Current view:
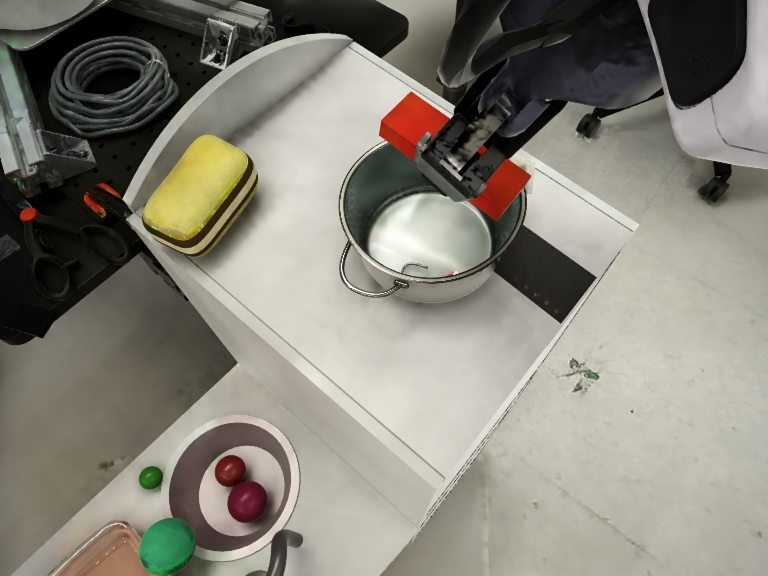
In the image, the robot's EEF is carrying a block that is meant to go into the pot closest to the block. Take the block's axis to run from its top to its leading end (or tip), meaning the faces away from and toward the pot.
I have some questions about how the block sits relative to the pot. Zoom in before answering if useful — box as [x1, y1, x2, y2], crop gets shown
[290, 20, 640, 370]
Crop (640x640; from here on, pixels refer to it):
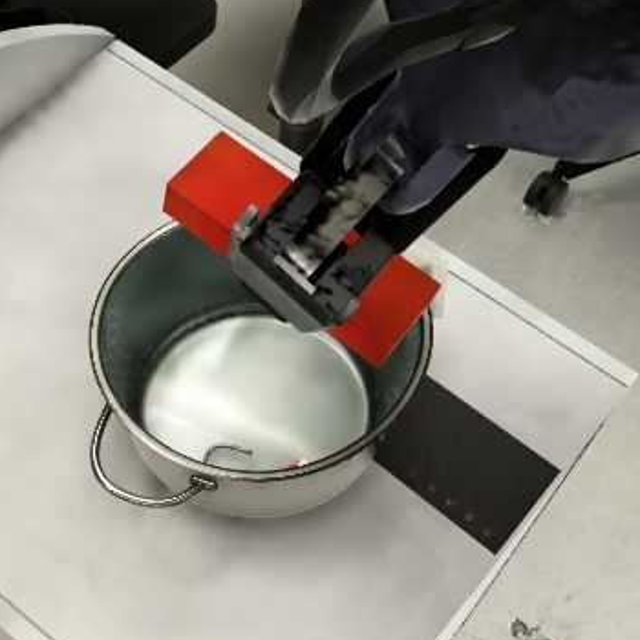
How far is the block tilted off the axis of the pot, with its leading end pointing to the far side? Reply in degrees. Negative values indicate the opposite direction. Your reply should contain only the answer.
5.7
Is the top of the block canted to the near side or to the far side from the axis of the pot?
Near side
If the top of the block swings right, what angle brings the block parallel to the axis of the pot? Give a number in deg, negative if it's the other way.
-9.5
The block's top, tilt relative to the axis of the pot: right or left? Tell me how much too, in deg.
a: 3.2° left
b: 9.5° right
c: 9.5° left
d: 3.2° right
b
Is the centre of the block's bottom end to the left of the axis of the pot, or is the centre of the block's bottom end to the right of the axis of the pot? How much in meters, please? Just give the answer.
Right, 0.0087 m
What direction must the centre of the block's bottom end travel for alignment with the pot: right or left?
Left
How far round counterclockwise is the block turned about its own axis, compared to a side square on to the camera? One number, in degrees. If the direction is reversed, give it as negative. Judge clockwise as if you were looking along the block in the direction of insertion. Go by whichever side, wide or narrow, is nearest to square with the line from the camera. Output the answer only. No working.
-16.2
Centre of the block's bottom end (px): (293, 259)
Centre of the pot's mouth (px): (261, 329)
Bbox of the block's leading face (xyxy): [161, 157, 426, 369]
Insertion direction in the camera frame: [0.03, 0.46, 0.89]
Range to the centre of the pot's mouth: 36.0 cm
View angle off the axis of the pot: 36.6°
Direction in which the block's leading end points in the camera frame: [-0.12, 0.35, 0.93]
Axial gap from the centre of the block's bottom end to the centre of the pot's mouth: 0.0364 m
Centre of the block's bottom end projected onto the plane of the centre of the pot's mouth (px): (285, 327)
